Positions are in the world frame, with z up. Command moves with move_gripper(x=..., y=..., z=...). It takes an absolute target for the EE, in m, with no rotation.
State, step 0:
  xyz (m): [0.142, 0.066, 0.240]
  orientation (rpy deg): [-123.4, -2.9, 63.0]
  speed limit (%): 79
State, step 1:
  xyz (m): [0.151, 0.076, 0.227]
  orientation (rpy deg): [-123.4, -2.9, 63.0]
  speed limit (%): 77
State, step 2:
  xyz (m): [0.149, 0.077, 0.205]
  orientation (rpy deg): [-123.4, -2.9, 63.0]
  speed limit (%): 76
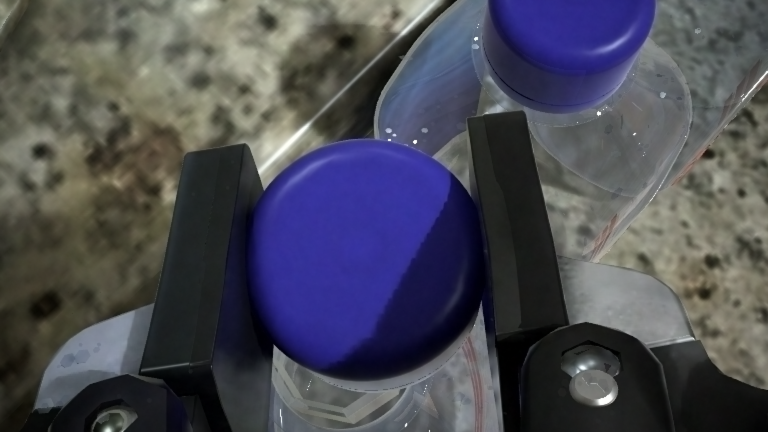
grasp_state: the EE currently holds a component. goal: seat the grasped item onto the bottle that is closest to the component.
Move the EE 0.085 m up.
move_gripper(x=0.149, y=0.077, z=0.290)
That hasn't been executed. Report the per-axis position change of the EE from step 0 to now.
[0.007, 0.011, -0.035]
